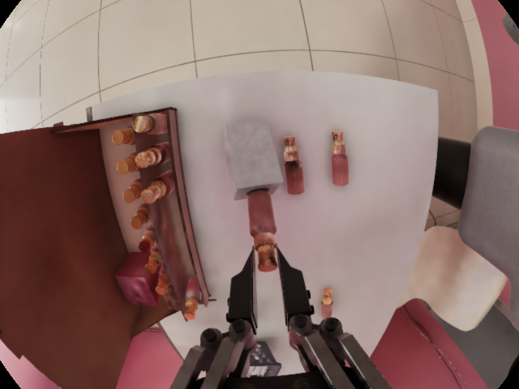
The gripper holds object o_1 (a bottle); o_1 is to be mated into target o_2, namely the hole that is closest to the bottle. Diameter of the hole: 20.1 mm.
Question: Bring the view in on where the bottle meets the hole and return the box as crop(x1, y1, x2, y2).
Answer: crop(170, 160, 300, 290)
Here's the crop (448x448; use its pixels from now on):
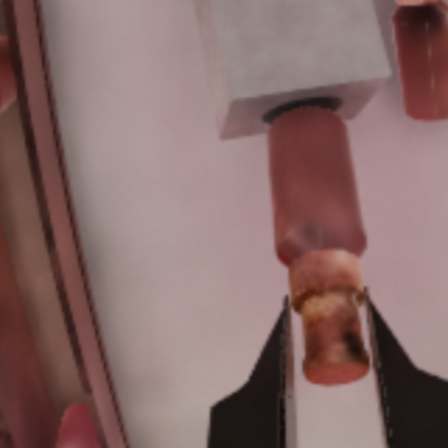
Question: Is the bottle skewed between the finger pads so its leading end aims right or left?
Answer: left
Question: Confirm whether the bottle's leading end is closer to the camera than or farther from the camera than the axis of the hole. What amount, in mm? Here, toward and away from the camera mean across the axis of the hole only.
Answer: Hard to tell from this view: probably between 12.0 mm closer and 1.0 mm closer. I'd look again from closer, or from another side.
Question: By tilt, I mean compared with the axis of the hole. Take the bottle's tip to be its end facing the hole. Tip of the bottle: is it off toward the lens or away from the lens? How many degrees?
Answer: Away from the lens, 27°
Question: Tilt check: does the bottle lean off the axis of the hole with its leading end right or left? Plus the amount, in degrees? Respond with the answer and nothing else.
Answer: 4° right
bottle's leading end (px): [306, 130]
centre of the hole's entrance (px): [302, 111]
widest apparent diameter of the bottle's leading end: 81 px
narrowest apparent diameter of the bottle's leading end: 52 px
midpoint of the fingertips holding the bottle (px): [326, 296]
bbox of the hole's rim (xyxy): [261, 96, 343, 124]
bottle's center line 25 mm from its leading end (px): [318, 220]
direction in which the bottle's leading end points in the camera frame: [-0.10, -0.75, 0.65]
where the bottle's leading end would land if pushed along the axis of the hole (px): [301, 106]
